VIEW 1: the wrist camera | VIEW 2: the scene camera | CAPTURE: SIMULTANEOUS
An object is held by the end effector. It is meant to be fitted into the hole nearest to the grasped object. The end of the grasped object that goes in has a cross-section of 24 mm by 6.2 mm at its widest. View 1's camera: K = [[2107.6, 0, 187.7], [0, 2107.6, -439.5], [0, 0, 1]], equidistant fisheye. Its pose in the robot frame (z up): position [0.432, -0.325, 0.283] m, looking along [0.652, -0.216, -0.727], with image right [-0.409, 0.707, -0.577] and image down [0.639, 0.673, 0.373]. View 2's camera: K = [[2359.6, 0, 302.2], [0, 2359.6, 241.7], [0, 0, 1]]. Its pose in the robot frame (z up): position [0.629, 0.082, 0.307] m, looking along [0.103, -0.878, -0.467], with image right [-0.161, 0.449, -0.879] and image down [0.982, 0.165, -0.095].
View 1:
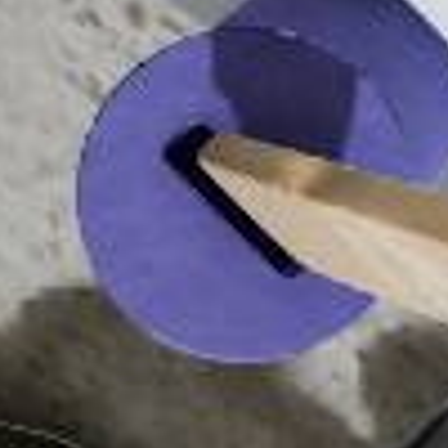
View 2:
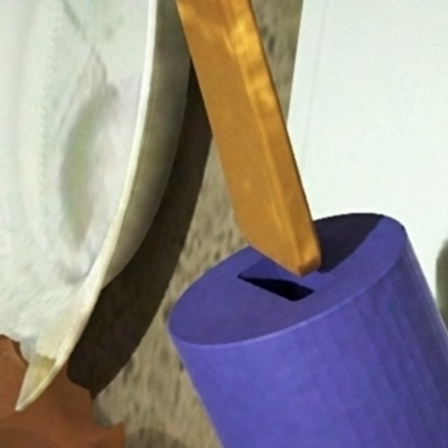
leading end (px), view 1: (260, 198)
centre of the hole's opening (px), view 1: (246, 194)
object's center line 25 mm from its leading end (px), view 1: (299, 212)
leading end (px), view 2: (284, 256)
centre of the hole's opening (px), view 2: (285, 276)
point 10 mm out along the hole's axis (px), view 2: (265, 232)
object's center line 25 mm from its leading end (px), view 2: (252, 144)
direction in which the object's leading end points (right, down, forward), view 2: [0.23, 0.84, 0.49]
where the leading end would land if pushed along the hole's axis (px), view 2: (293, 276)
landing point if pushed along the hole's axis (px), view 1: (259, 198)
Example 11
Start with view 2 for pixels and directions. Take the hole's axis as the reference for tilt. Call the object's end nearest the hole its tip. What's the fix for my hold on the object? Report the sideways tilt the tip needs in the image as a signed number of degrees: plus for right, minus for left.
7°
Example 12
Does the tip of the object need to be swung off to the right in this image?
Yes.
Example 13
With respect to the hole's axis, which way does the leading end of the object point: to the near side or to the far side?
far side
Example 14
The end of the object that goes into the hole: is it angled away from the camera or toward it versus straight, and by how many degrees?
Away from the camera, 9°
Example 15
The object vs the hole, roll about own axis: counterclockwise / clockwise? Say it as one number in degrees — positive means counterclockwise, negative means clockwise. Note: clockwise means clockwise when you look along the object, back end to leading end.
0
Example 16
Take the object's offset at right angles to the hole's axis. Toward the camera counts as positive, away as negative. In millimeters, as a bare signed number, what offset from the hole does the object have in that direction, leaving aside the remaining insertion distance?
1
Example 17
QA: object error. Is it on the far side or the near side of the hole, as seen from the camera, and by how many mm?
Near side, 1 mm
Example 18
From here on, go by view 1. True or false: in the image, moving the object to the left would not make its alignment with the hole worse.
True
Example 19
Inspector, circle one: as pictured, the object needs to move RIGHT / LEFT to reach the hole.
Left
